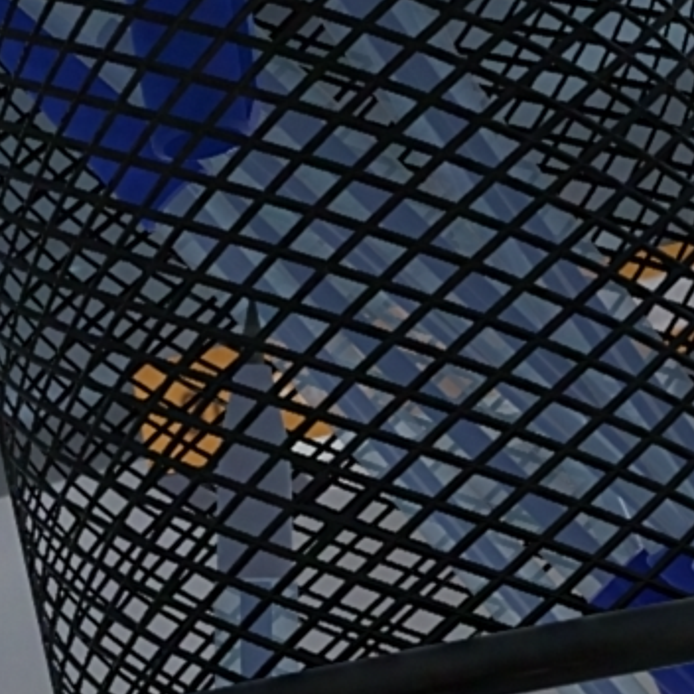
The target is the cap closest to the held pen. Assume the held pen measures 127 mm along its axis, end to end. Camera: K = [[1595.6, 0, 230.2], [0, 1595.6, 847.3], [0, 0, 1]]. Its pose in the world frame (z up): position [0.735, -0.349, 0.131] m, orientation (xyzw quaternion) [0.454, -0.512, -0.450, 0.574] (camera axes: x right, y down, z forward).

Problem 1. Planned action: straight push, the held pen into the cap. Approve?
No. Swing the held pen's tail end 9.6° right, pivoting on its leading end. Move the held pen 1.8 mm left and 4.9 mm away from the camera. Then guide it straight in.
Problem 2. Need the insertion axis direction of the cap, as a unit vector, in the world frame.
[0.00, 0.00, -1.00]
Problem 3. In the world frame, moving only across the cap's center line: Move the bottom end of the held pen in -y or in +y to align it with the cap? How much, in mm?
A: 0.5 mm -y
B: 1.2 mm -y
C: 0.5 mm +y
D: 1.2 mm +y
D
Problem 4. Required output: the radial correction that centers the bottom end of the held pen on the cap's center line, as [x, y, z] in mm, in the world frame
[-5.0, 1.2, 0.0]
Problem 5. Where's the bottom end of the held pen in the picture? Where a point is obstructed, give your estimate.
(252, 299)
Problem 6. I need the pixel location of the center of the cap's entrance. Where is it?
(203, 143)
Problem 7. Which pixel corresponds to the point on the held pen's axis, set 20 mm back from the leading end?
(254, 526)
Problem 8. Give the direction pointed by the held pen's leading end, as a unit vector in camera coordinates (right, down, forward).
[-0.01, -1.00, -0.06]
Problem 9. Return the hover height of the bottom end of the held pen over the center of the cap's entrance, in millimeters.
15.9
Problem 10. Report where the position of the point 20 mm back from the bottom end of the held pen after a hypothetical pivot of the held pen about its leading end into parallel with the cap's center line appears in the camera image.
(291, 523)
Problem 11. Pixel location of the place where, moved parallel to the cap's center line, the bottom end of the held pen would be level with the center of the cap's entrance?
(219, 118)
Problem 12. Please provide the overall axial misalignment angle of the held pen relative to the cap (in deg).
9.6
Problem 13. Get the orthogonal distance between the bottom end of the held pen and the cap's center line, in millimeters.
5.2
